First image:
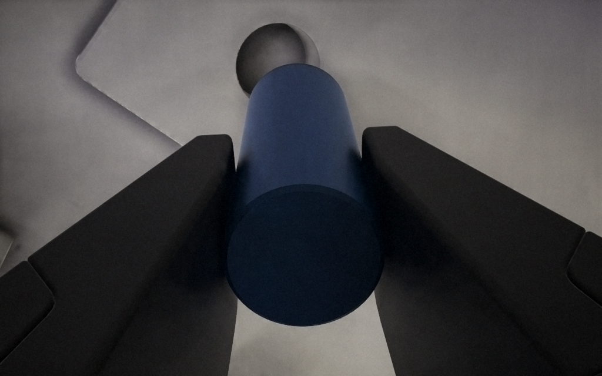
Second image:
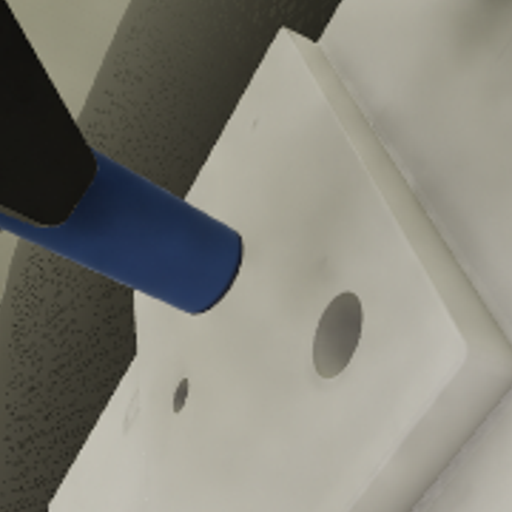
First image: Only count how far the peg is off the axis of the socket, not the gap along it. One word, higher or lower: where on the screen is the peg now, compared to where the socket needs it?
lower

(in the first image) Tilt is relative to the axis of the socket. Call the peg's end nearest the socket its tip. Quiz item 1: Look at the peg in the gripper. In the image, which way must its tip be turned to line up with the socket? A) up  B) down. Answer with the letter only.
B

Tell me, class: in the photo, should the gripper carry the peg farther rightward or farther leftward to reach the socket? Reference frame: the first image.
It should carry it farther rightward.

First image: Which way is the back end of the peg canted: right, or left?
It's canted left.

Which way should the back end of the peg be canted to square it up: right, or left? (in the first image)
It should be canted right.

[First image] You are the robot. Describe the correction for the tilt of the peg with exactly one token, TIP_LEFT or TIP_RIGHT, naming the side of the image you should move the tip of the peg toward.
TIP_LEFT
